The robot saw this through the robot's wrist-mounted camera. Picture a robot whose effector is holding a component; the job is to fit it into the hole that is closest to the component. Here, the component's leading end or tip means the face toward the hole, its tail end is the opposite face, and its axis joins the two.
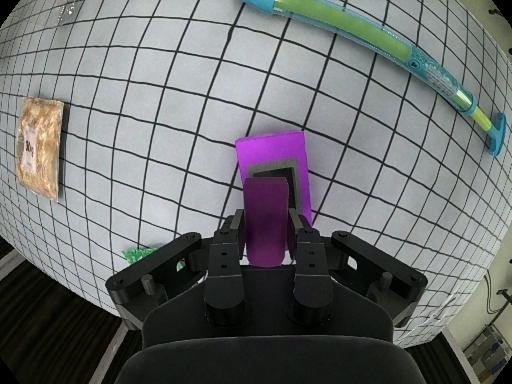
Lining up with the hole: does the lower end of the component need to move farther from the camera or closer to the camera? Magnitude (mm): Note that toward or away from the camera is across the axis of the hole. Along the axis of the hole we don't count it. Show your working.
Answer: Leading end at (265, 214), hole at (278, 207)
Gap along the axis ≈ 6.9 mm
Pushed straight in, it lands at (265, 210)
Its miss has a component of 1.7 px farther from the camera
Scale that way ≈ 1.11 px/mm
Offset = 1.7 / 1.11 = 1.5 mm
Final answer: 1.5 mm closer
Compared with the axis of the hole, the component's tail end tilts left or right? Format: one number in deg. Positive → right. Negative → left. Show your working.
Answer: Leading end at (265, 214)
30 mm back along its center line: (265, 233)
If it were straight, that would be at (266, 233)
The difference has a component of 0.4 px left
At about 1.49 px/mm, that's 0.4 / 1.49 = 0.3 mm
Its tail end leans asin(0.3 / 30) = 1° that way, so its leading end points right
Final answer: -1
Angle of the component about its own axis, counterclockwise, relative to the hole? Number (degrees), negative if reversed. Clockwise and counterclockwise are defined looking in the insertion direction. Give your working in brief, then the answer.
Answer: Across its leading end, its midline runs from (245, 214) to (284, 214)
Matched to the hole, that would run from (246, 216) to (284, 211)
So it's rolled about 8° clockwise
Final answer: -8
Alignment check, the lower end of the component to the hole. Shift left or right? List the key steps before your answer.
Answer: Leading end at (265, 214), hole at (278, 207)
Gap along the axis ≈ 6.9 mm
Pushed straight in, it lands at (265, 210)
Its miss has a component of 13.3 px left
Scale that way ≈ 1.21 px/mm
Offset = 13.3 / 1.21 = 11.0 mm
Final answer: right
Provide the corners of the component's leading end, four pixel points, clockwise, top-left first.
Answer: (244, 176), (286, 176), (283, 246), (247, 246)
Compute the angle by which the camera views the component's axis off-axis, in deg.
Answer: 26
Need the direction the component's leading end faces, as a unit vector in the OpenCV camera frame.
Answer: [0.03, -0.34, 0.94]
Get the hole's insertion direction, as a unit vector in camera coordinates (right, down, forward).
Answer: [0.02, -0.32, 0.95]
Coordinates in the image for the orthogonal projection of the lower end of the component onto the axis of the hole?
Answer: (278, 211)
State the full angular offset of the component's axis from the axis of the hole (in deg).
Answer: 1
